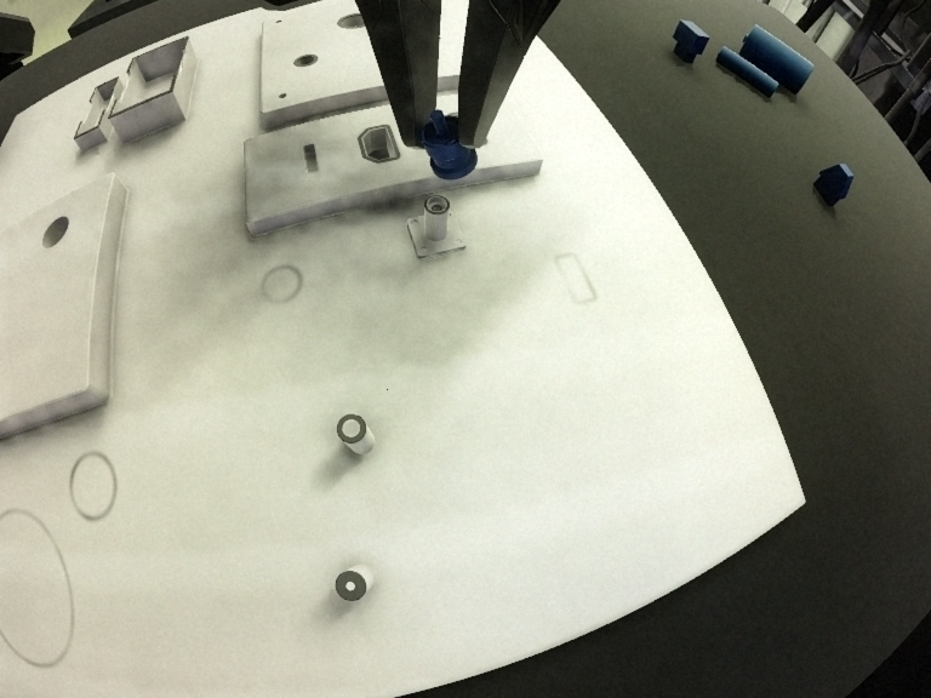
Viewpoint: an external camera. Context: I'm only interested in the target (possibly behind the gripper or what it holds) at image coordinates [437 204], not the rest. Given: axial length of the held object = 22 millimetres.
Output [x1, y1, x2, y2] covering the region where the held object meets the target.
[370, 70, 550, 250]
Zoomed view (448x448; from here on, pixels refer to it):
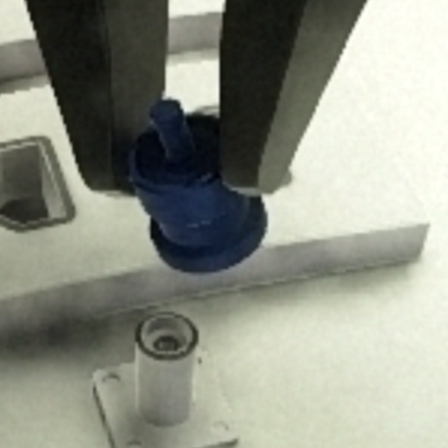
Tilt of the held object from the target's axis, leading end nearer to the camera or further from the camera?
Further
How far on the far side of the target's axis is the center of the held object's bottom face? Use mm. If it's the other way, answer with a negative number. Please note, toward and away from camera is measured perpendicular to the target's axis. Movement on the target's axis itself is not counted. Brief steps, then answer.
Leading end at (211, 231), target at (166, 334)
Gap along the axis ≈ 15.1 mm
Pushed straight on, it lands at (204, 311)
Its miss has a component of 24.7 px further from the camera
Scale that way ≈ 5.61 px/mm
Offset = 24.7 / 5.61 = 4.4 mm
Answer: 4.4
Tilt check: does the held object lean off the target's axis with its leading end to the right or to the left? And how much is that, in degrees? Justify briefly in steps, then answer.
Leading end at (211, 231)
20 mm back along its center line: (168, 118)
If it were straight, that would be at (221, 104)
The difference has a component of 52.0 px to the left
At about 9.17 px/mm, that's 52.0 / 9.17 = 5.7 mm
Its top leans asin(5.7 / 20) = 17° that way, so its leading end points to the right
Answer: Right, 17 degrees
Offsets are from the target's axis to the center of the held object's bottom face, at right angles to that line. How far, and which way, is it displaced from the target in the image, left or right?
4.8 mm right
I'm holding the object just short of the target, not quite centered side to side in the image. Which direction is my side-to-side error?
Rightward.
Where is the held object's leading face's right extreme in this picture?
(268, 224)
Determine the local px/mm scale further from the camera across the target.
5.7
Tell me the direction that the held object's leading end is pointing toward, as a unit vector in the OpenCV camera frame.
[0.21, 0.28, 0.94]
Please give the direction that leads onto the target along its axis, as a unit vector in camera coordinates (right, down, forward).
[-0.08, 0.38, 0.92]
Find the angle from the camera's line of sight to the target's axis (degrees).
41 degrees
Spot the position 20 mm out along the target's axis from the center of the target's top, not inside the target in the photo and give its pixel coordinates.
(171, 224)
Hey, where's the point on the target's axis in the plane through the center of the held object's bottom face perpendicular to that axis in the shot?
(169, 253)
